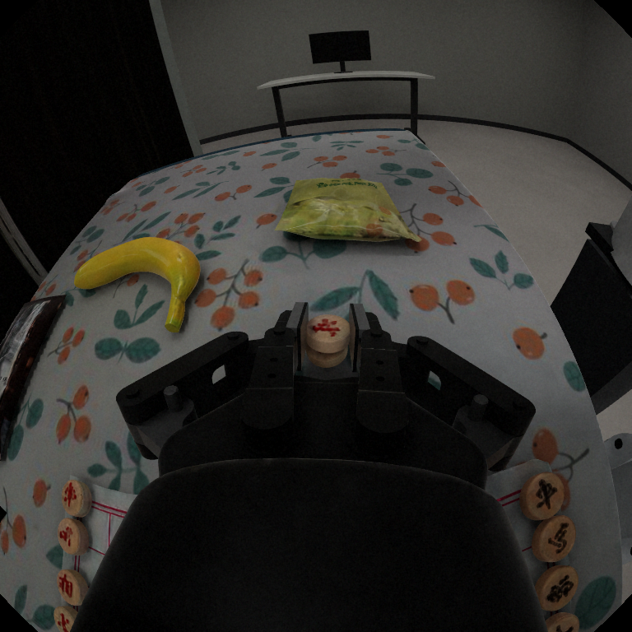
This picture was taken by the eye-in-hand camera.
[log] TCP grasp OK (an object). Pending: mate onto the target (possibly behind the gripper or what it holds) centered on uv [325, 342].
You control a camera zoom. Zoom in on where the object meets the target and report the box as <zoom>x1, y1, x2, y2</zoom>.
<zoom>280, 290, 380, 390</zoom>
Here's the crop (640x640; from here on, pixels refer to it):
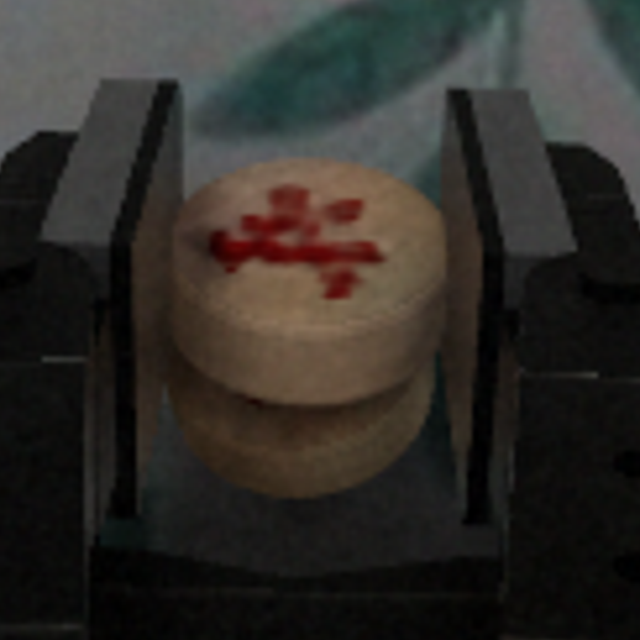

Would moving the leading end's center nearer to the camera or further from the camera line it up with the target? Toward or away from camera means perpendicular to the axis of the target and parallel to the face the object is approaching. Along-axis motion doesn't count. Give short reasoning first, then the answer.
Leading end at (307, 320), target at (293, 334)
Gap along the axis ≈ 5.1 mm
Pushed straight on, it lands at (313, 352)
Its miss has a component of 21.4 px nearer to the camera
Scale that way ≈ 9.14 px/mm
Offset = 21.4 / 9.14 = 2.3 mm
Answer: further

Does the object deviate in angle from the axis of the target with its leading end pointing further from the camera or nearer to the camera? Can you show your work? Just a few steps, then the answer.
Leading end at (307, 320)
10 mm back along its center line: (309, 227)
If it were straight, that would be at (297, 251)
The difference has a component of 24.9 px further from the camera
At about 9.46 px/mm, that's 24.9 / 9.46 = 2.6 mm
Its rear end leans asin(2.6 / 10) = 15° that way, so its leading end points nearer to the camera
Answer: nearer

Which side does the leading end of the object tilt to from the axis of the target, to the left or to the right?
left

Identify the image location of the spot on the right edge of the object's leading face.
(447, 312)

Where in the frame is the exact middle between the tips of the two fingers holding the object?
(310, 219)

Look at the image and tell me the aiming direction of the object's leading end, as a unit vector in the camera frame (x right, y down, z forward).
[0.01, 0.83, 0.56]

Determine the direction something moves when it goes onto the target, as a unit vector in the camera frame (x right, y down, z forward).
[0.12, 0.63, 0.76]

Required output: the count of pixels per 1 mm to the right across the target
11.1

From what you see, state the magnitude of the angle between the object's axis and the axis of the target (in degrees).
17
